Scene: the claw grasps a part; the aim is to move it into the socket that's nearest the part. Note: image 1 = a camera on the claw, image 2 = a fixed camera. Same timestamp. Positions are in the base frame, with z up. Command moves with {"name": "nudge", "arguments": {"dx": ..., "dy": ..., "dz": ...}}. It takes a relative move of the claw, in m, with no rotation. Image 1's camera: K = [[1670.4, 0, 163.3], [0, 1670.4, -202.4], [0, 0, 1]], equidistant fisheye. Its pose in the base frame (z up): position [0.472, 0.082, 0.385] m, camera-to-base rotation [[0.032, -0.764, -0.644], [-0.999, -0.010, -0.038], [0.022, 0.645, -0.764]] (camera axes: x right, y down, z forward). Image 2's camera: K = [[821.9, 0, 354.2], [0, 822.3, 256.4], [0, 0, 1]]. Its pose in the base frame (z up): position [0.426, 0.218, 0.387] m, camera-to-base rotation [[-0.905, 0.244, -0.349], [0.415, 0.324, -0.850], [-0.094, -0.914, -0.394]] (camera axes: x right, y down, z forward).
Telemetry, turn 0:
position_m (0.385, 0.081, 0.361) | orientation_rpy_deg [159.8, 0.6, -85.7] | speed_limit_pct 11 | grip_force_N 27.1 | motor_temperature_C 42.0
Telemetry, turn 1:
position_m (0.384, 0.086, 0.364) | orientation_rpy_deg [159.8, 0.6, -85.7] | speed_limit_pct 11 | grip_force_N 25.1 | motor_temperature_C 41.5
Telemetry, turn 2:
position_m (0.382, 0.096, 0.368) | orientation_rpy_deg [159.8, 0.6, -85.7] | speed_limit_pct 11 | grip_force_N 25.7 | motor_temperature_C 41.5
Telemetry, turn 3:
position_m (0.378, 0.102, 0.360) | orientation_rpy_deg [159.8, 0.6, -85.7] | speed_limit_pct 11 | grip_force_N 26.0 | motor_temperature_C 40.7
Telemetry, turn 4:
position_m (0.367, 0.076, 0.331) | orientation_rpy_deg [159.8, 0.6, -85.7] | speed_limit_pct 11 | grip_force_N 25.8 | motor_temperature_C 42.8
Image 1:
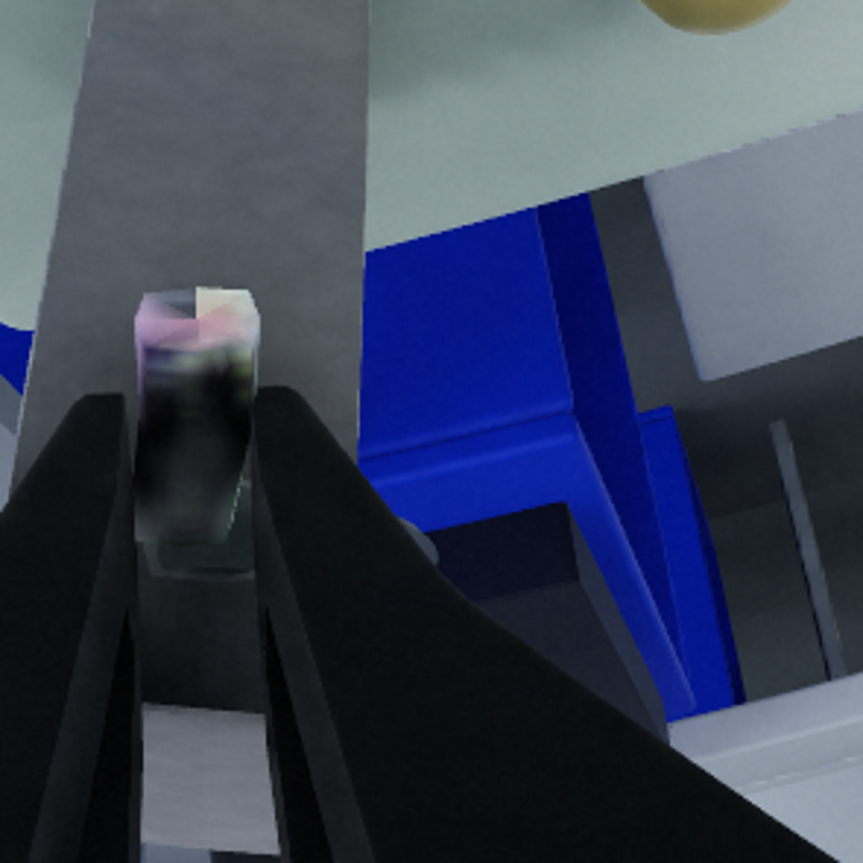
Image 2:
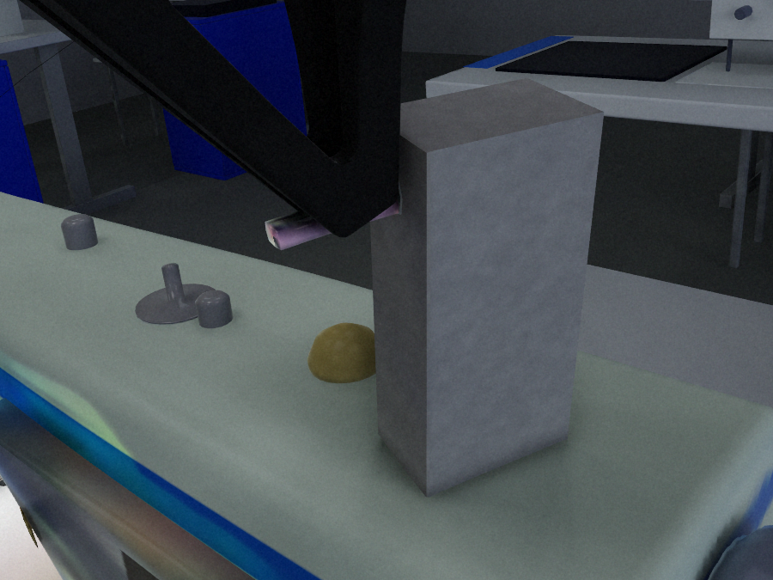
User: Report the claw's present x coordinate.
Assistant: 0.367 m
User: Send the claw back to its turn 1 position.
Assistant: {"name": "nudge", "arguments": {"dx": 0.017, "dy": 0.010, "dz": 0.033}}
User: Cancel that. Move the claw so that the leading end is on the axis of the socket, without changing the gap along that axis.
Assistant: {"name": "nudge", "arguments": {"dx": 0.000, "dy": -0.003, "dz": 0.000}}
